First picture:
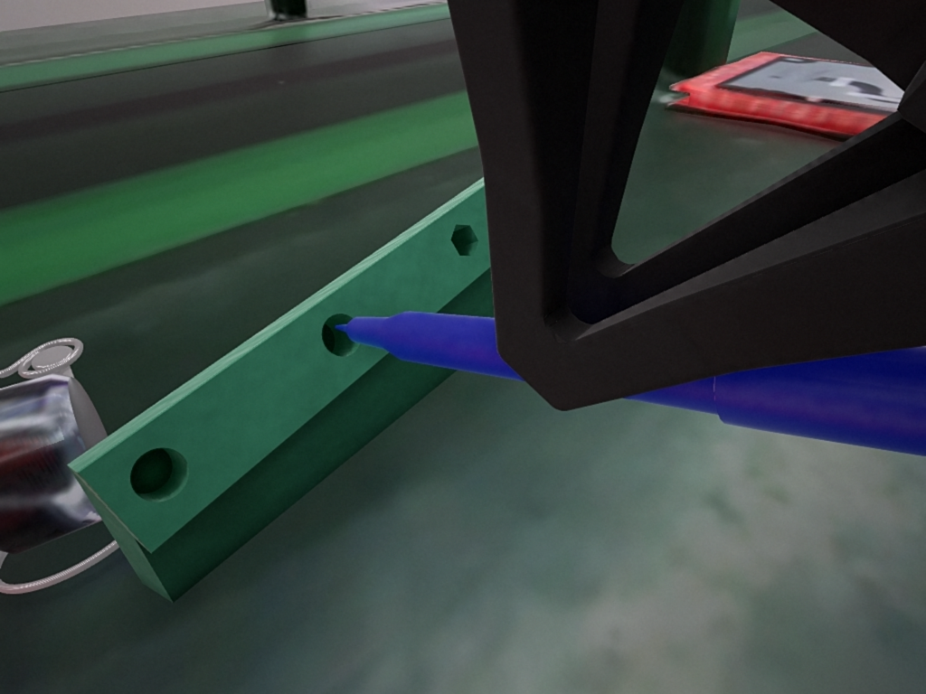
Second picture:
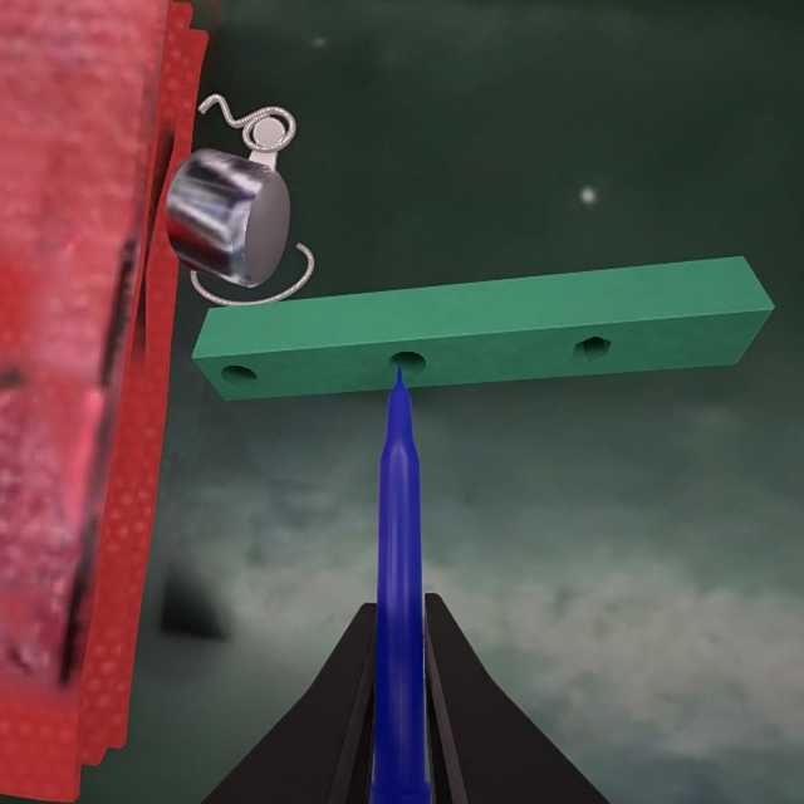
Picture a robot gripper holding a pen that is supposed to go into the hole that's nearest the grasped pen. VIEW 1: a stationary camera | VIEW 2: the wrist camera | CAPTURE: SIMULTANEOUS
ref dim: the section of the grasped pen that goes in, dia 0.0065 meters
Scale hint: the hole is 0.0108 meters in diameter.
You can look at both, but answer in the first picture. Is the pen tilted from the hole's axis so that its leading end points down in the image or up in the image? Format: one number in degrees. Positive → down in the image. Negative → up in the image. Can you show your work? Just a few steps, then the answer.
Leading end at [336, 327]
50 mm back along its center line: [489, 346]
If it were straight, that would be at [465, 294]
The difference has a component of 56.3 px down in the image
At about 5.61 px/mm, that's 56.3 / 5.61 = 10.0 mm
Its rear end leans asin(10.0 / 50) = 12° that way, so its leading end points up in the image
So: -12
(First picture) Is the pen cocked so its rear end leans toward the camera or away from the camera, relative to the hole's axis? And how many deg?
away, 4°
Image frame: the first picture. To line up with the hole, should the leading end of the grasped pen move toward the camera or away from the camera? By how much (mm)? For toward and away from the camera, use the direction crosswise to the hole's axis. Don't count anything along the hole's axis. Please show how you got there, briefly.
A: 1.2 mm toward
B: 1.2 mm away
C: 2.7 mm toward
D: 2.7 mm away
The first picture: leading end at [336, 327], hole at [341, 335]
The second picture: leading end at [399, 367], hole at [407, 363]
Let g be the gap along the axis, d the offset away from the first picture's camera, and s the offset downward in the first picture
s ≈ -2.2 mm
In the first picture it looks -0.8 mm out along the axis: 0.46 g + 0.89 d + 0.01 s = -0.8
In the second picture it looks 1.0 mm out along the axis: 0.77 g + 0.15 d + 0.62 s = 1.0
Solving: g = 3.6 mm, d = -2.7 mm
So: D
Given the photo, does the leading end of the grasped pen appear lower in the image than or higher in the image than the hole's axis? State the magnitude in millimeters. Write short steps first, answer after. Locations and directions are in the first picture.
Leading end at [336, 327], hole at [341, 335]
Gap along the axis ≈ 3.6 mm
Pushed straight in, it lands at [330, 328]
Its miss has a component of 8.9 px up in the image
Scale that way ≈ 4.04 px/mm
Offset = 8.9 / 4.04 = 2.2 mm
So: higher, 2.2 mm
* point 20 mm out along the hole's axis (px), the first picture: [383, 325]
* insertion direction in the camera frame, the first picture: [-0.62, 0.09, 0.78]
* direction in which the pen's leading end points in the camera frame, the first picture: [-0.71, -0.09, 0.70]
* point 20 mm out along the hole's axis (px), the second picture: [406, 423]
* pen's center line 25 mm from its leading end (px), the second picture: [399, 454]
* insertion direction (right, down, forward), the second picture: [0.02, -0.82, 0.57]
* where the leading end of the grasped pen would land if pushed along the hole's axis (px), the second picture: [399, 357]
